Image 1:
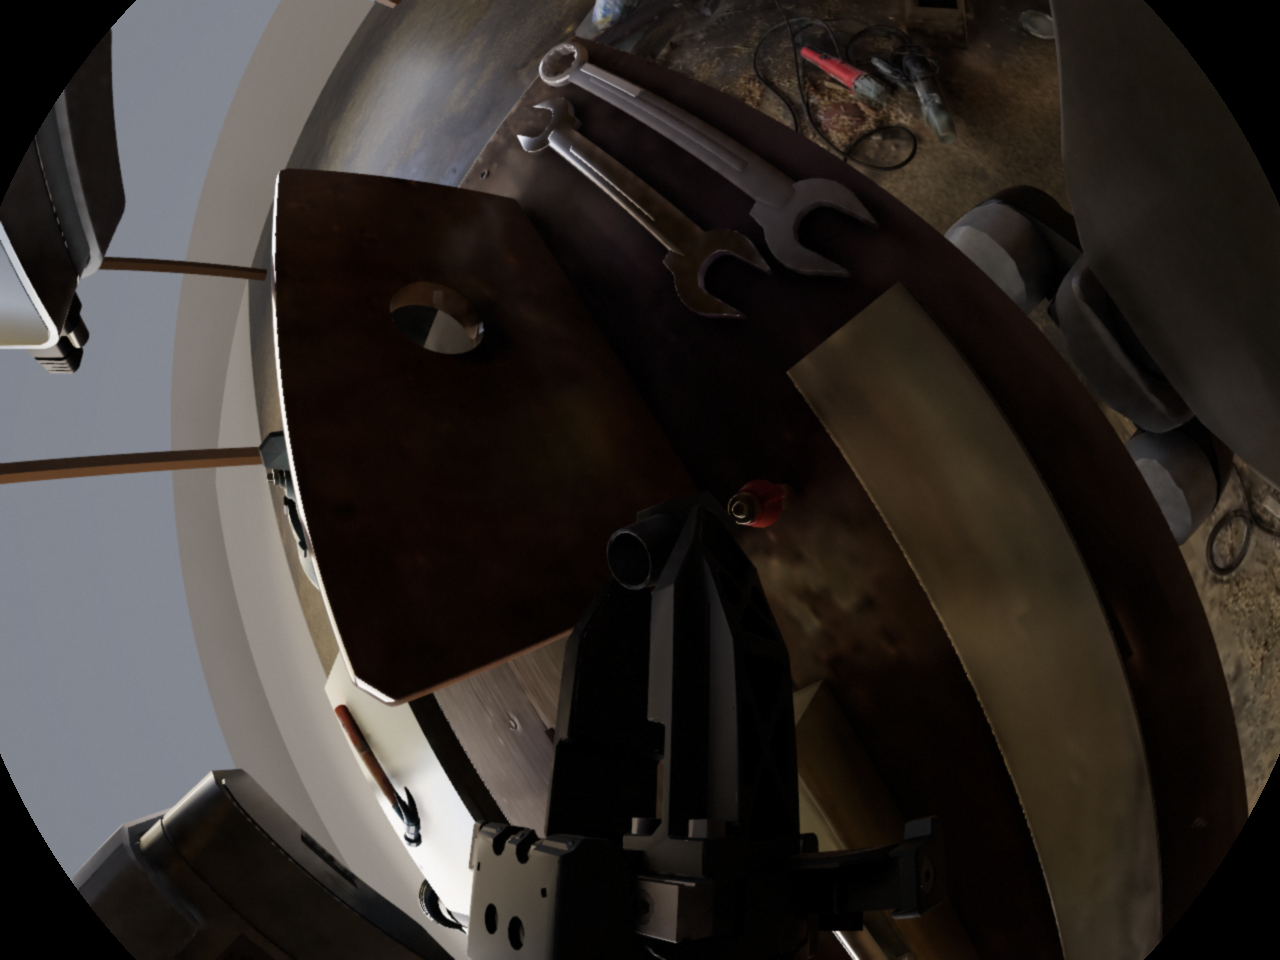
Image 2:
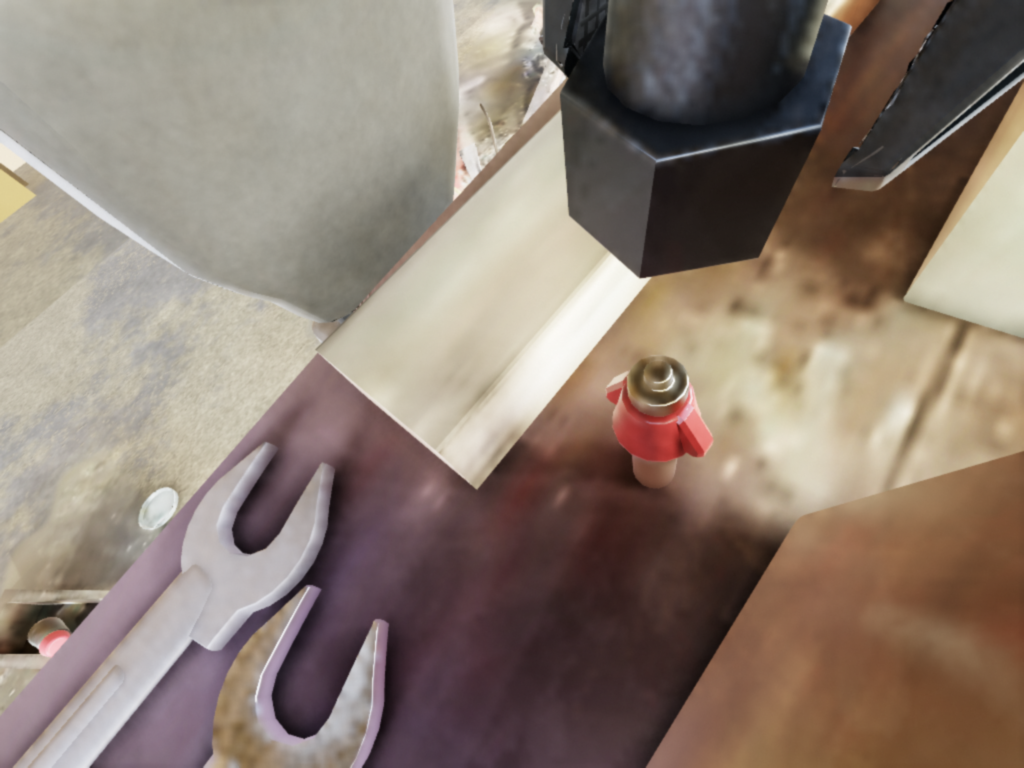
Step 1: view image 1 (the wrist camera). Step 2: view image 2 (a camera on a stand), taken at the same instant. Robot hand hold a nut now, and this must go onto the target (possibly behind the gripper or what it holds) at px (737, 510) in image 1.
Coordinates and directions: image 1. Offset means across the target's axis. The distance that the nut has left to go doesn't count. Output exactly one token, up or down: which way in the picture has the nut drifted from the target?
down
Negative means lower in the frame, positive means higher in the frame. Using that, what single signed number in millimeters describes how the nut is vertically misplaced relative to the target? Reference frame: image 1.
-3.5 mm
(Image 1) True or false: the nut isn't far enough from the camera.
True
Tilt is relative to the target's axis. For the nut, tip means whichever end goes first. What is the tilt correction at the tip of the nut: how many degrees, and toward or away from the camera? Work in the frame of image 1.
7° away from the camera
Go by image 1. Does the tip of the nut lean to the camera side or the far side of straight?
It leans to the camera side, by 7°.
